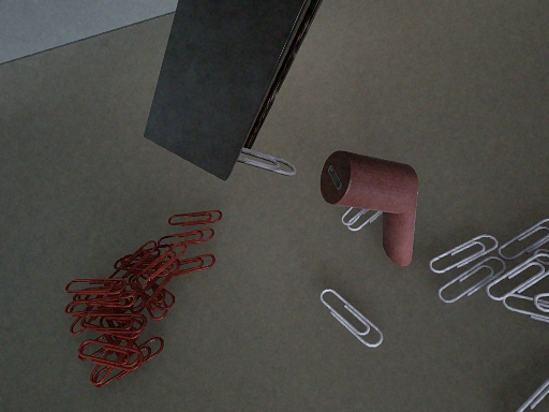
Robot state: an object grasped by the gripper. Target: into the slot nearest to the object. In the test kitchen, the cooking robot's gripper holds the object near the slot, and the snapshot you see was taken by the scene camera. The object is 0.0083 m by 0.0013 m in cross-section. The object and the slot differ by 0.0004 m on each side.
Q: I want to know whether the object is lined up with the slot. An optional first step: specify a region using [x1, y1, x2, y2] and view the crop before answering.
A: [220, 80, 380, 240]
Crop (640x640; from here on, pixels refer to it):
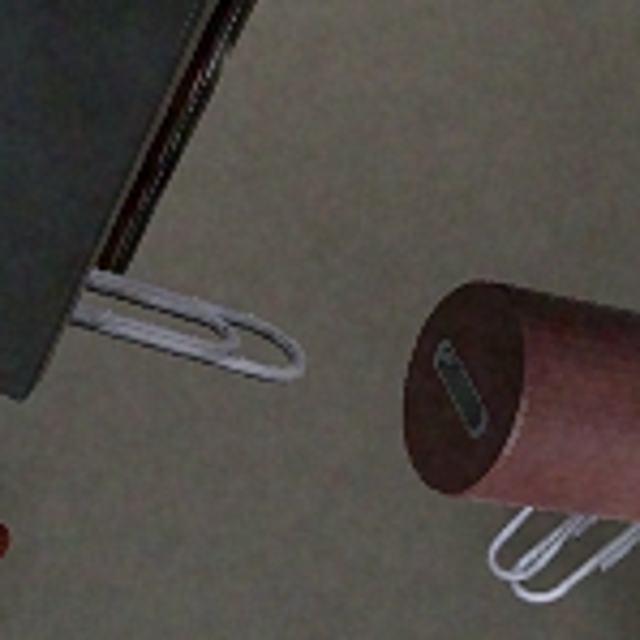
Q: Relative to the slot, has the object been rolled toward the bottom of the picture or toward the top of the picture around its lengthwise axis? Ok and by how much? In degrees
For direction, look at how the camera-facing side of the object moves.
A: Up, 3°
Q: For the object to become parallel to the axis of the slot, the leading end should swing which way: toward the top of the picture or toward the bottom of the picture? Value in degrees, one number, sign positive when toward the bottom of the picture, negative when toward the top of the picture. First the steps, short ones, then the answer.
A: Leading end at [305, 362]
10 mm back along its center line: [187, 327]
If it were straight, that would be at [187, 341]
The difference has a component of 14.3 px toward the top of the picture
At about 13.49 px/mm, that's 14.3 / 13.49 = 1.1 mm
Its rear end leans asin(1.1 / 10) = 6° that way, so its leading end points toward the bottom of the picture
Answer: -6
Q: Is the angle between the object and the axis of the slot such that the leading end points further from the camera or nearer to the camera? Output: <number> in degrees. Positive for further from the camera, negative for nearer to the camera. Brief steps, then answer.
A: If it were straight, the object would be seen about 63° from end-on
It's seen about 67° from end-on
Its rear end leans 67 - 63 = 4° further from the camera, so its leading end points nearer to the camera
Answer: -4
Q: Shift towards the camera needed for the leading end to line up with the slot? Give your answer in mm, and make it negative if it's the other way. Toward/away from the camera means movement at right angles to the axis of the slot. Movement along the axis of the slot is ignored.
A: -0.3
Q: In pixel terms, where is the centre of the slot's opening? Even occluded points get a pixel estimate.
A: [459, 387]
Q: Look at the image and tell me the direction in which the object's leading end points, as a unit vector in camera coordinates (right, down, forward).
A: [0.90, 0.23, 0.36]
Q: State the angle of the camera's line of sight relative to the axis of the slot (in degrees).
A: 57°
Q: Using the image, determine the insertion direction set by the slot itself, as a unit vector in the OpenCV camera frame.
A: [0.90, 0.11, 0.41]
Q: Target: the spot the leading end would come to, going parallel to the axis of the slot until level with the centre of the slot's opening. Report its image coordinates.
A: [461, 389]
